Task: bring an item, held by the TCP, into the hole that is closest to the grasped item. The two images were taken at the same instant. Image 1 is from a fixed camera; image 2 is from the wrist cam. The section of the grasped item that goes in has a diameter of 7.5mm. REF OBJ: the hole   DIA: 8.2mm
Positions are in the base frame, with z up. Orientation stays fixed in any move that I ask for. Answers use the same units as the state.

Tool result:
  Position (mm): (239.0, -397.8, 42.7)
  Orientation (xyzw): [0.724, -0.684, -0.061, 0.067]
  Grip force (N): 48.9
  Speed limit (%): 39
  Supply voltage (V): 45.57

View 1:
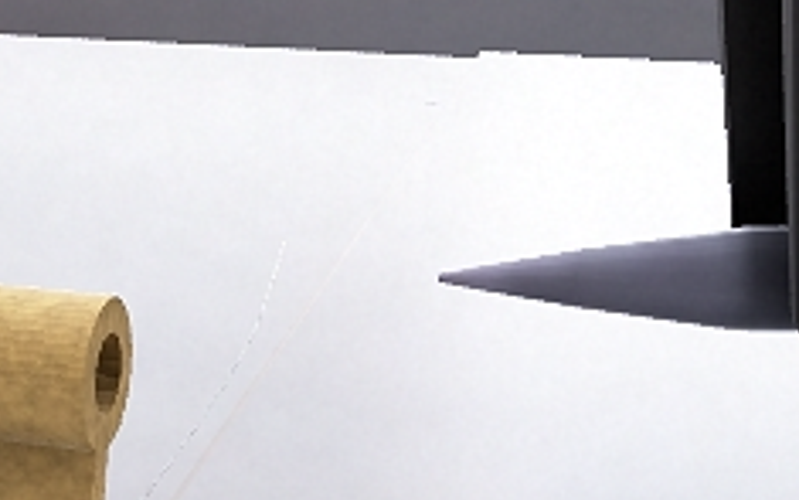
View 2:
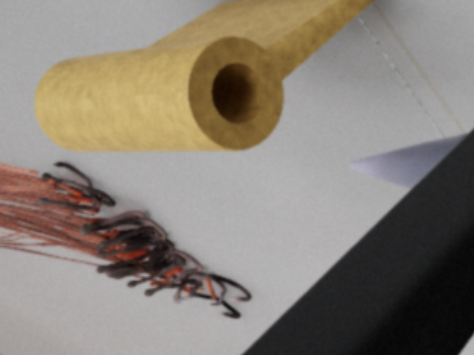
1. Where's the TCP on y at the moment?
-397.8
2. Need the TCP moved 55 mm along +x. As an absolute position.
(294.0, -397.8, 42.7)
